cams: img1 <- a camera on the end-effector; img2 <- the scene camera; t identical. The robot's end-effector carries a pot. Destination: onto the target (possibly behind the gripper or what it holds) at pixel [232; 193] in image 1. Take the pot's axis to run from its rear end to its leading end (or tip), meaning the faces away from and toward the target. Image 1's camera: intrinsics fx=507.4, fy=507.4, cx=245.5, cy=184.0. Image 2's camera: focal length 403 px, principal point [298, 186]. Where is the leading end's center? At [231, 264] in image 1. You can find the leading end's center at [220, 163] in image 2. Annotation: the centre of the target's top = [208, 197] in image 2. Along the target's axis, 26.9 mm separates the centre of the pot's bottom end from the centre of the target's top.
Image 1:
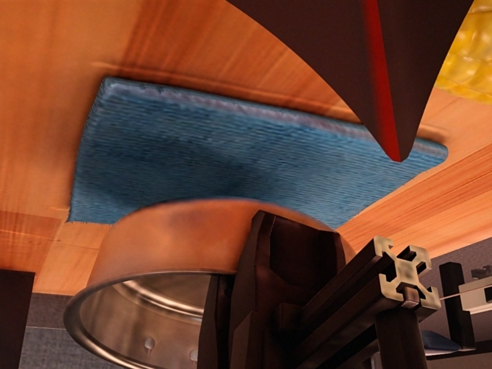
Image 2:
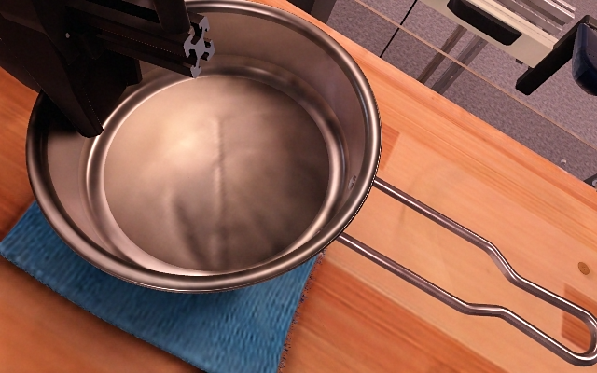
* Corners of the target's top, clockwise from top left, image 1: [83, 81], [454, 155], [306, 249], [66, 221]
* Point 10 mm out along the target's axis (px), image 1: [231, 218]
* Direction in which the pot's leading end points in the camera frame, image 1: [0.07, -0.79, 0.60]
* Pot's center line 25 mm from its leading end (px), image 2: [211, 121]
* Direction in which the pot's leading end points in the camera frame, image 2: [-0.07, 0.44, 0.89]
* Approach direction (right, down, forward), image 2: [-0.29, 0.48, 0.83]
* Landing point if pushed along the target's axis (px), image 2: [211, 198]
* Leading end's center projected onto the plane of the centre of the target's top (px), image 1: [232, 194]

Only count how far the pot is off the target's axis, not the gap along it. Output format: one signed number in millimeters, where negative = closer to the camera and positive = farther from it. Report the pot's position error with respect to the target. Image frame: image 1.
1.1

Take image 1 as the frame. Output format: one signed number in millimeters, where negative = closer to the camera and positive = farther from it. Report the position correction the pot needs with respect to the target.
-1.1

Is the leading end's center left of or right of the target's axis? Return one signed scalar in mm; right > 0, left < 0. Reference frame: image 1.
-0.1

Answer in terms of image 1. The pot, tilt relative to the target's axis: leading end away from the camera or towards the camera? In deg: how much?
Away, 12°

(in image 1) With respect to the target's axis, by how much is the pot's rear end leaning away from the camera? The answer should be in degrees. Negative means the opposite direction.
-12

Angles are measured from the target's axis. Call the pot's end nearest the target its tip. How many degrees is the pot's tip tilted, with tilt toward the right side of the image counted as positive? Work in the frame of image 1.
5°

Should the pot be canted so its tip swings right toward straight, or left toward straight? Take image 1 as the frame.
Left
